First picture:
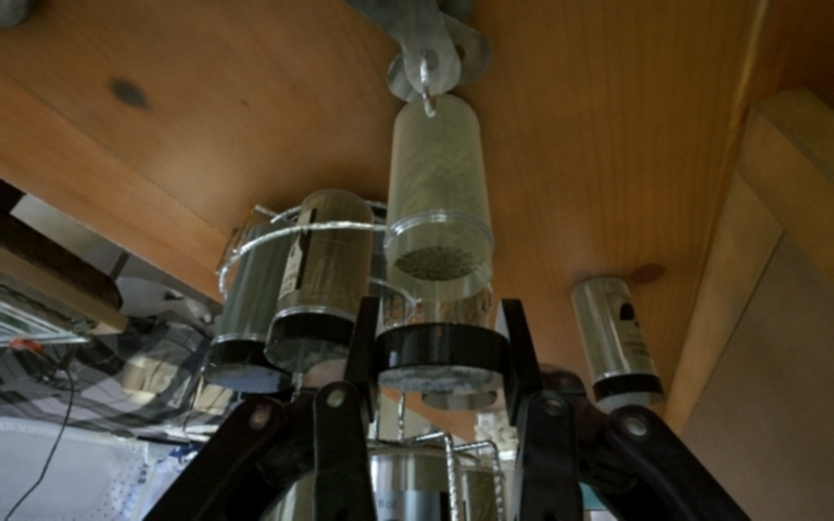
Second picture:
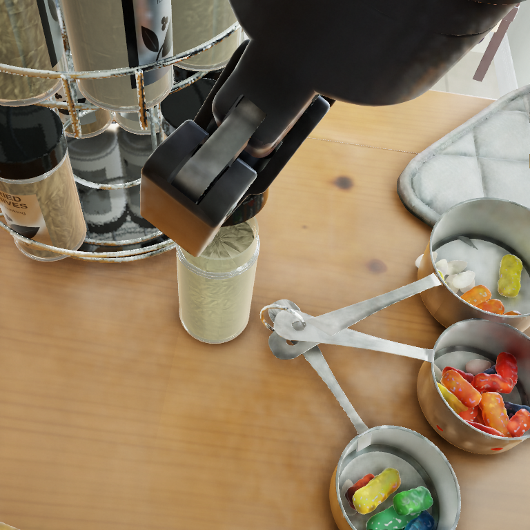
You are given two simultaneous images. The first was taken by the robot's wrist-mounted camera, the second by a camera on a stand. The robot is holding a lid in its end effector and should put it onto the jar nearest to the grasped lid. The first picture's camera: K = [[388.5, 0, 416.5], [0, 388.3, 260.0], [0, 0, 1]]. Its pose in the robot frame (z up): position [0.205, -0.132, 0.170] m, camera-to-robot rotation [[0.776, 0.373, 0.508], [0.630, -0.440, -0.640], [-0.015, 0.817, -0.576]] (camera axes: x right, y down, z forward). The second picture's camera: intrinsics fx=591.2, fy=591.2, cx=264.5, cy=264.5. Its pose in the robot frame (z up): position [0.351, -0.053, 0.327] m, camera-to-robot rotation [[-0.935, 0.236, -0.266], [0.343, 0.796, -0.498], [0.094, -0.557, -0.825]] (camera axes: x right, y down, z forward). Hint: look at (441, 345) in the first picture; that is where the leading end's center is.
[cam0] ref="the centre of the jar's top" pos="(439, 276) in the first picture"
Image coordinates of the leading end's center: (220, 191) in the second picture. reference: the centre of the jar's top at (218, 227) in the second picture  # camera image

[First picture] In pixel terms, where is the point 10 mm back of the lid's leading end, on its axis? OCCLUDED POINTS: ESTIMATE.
(441, 375)
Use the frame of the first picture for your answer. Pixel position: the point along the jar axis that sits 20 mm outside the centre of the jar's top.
(440, 324)
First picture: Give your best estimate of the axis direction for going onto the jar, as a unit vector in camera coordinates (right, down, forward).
[0.01, -0.82, 0.58]
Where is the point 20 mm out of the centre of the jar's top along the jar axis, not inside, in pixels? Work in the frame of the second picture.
(220, 201)
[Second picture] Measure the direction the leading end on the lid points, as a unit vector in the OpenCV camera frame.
[-0.01, 0.61, 0.79]
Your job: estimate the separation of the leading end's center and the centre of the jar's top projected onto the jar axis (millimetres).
27.6
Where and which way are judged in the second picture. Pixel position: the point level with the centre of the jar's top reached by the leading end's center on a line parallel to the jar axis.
(218, 227)
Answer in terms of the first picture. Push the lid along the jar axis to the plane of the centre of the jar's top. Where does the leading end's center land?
(439, 276)
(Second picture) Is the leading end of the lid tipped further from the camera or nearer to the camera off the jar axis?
nearer
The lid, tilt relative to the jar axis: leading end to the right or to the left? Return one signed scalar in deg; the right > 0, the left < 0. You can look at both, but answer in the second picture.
+5
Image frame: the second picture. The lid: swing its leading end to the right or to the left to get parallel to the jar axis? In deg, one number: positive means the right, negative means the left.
-5
